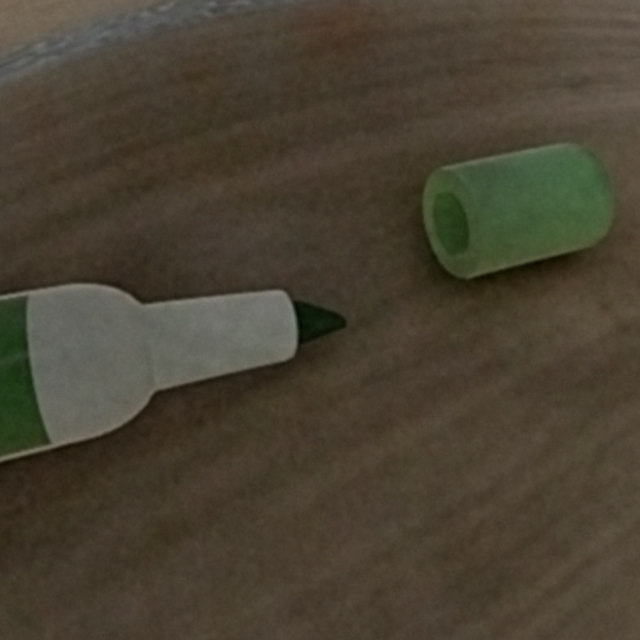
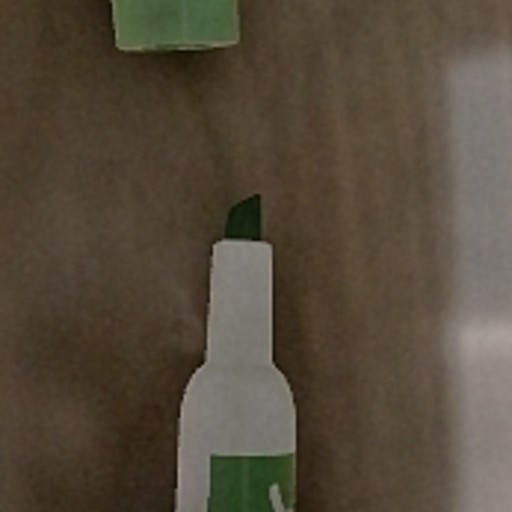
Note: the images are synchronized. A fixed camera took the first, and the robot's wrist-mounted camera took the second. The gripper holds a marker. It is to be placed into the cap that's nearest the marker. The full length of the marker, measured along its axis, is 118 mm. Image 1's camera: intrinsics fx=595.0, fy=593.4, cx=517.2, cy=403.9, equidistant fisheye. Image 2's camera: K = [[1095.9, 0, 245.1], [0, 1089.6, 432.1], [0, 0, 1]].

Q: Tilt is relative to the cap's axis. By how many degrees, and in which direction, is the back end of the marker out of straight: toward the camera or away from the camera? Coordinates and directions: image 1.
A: 5°, toward the camera
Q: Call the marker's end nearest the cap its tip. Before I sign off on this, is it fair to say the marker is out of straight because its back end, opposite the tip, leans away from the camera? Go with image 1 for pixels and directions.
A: No
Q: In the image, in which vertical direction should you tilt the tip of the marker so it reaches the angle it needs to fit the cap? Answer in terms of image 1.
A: Up
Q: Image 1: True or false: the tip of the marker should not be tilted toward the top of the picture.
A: False
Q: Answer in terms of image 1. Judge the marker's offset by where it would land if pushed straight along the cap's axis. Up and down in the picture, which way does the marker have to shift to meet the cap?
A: Up
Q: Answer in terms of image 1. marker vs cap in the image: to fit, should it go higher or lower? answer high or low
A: high
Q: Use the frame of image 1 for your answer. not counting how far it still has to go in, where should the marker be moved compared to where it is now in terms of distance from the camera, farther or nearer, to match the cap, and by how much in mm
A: farther, 3.9 mm
